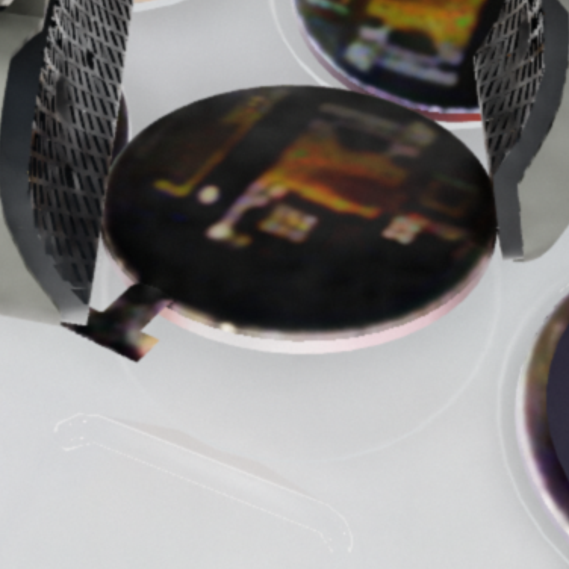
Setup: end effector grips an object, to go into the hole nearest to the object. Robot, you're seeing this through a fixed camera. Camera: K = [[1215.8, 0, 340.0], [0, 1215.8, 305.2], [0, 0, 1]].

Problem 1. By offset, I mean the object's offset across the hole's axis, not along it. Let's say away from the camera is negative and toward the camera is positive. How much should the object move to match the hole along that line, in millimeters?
+3.0 mm
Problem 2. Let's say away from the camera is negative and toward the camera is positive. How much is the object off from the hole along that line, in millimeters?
-3.0 mm
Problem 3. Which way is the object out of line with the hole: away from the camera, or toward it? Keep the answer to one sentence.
It is out of line away from the camera.
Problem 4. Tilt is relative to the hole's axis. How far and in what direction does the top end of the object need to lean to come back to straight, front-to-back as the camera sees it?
18° toward the camera
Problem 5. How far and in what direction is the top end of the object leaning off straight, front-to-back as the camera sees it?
18° away from the camera
